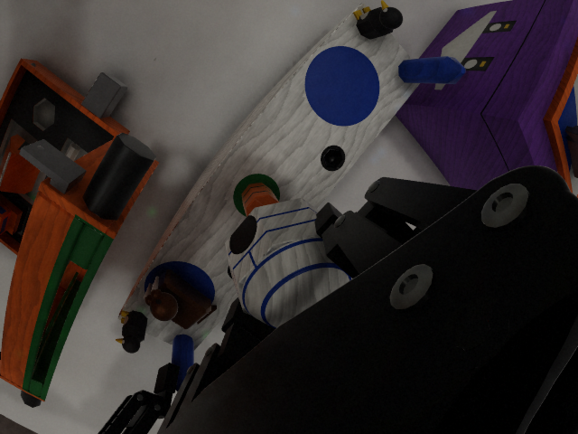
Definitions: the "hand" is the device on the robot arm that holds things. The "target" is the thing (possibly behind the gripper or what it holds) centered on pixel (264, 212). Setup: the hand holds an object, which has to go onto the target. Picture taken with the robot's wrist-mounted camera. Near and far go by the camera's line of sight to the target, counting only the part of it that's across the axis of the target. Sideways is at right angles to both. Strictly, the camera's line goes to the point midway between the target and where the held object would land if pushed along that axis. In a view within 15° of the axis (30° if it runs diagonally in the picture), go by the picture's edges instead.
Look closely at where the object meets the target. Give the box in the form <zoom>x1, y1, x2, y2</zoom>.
<zoom>180, 170, 340, 330</zoom>
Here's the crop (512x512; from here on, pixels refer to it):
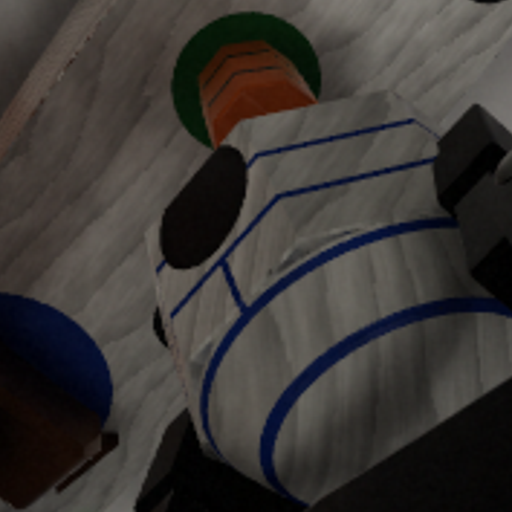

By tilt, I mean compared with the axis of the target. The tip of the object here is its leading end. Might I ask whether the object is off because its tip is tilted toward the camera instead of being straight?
Yes

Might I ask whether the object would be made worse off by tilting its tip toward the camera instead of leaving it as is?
Yes

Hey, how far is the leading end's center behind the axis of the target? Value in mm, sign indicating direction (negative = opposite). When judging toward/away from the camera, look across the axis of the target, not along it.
2.6

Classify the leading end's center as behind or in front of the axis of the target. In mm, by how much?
Behind, 2.6 mm
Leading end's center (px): (321, 245)
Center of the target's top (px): (270, 134)
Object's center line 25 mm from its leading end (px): (409, 410)
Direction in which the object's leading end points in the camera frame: [-0.35, -0.55, 0.76]
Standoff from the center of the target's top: 28.1 mm
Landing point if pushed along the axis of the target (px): (276, 150)
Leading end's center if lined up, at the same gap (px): (313, 227)
